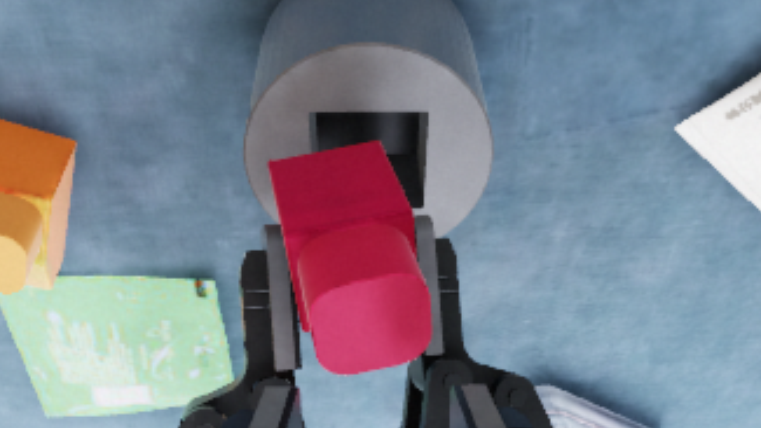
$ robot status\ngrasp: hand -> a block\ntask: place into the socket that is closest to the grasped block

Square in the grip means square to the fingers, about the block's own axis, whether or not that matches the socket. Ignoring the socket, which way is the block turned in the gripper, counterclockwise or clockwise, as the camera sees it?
It's turned counterclockwise in the gripper.
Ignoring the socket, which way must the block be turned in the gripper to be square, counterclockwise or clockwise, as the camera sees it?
It must be turned clockwise in the gripper.
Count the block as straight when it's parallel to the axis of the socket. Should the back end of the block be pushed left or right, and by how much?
Left, 11°
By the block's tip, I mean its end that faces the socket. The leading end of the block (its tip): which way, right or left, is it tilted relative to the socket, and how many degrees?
Left, 11°
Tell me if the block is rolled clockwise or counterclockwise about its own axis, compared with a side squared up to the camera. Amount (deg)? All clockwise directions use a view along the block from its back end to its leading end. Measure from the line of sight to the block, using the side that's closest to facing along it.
9° clockwise
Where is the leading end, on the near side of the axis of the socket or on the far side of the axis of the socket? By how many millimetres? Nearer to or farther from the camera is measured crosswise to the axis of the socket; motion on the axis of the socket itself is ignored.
0.3 mm to the near side
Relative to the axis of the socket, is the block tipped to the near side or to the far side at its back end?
Near side
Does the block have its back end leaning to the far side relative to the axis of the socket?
No
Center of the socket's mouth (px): [368, 163]
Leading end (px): [331, 199]
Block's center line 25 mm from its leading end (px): [347, 247]
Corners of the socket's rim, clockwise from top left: [308, 112], [429, 111], [423, 208], [314, 209]
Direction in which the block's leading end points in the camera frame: [-0.21, -0.63, 0.74]
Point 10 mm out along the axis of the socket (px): [369, 182]
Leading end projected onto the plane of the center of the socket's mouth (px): [332, 161]
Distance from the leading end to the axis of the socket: 11.0 mm
